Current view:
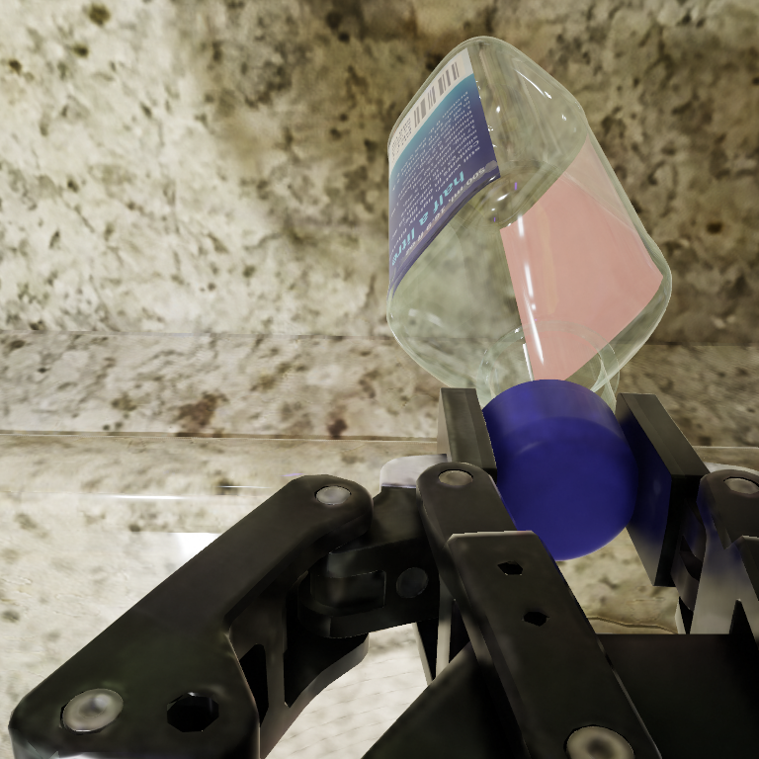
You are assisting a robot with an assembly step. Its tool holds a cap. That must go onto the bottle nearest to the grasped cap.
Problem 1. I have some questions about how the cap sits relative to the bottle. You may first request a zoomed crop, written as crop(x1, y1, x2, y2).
crop(450, 350, 720, 620)
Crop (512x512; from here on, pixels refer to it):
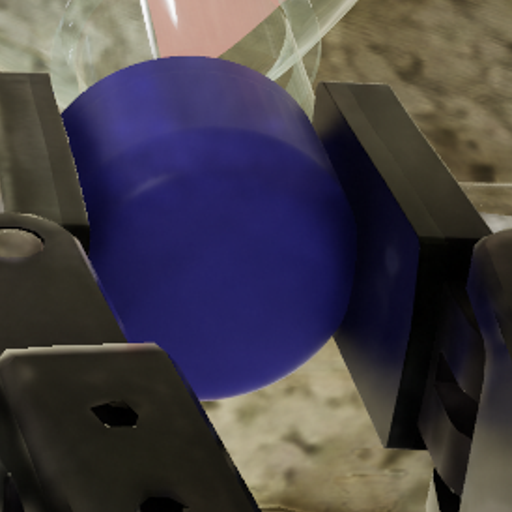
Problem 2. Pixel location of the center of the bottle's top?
[203, 137]
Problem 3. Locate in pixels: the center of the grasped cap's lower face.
[176, 186]
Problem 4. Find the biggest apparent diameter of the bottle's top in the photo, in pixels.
235 px
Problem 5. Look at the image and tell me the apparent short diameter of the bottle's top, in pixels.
174 px
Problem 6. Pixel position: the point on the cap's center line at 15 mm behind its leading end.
[200, 261]
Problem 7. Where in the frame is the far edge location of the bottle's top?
[222, 220]
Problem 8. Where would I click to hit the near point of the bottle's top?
[183, 48]
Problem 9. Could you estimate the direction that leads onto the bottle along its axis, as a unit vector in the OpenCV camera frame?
[0.01, -0.60, 0.80]
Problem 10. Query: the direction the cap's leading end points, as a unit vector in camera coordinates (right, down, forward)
[0.02, -0.41, 0.91]
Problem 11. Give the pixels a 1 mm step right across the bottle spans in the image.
9.2
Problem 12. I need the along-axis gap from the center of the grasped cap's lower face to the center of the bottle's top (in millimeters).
7.3 mm
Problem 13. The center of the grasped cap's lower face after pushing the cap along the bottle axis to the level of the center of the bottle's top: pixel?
[166, 142]
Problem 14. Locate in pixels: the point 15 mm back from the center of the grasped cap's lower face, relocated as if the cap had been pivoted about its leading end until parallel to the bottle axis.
[198, 287]
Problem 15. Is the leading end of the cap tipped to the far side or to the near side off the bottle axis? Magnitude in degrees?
Far side, 12°
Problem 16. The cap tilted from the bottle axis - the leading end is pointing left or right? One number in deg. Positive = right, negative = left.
-3
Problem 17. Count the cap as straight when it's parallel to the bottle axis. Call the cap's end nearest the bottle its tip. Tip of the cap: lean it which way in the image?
Right
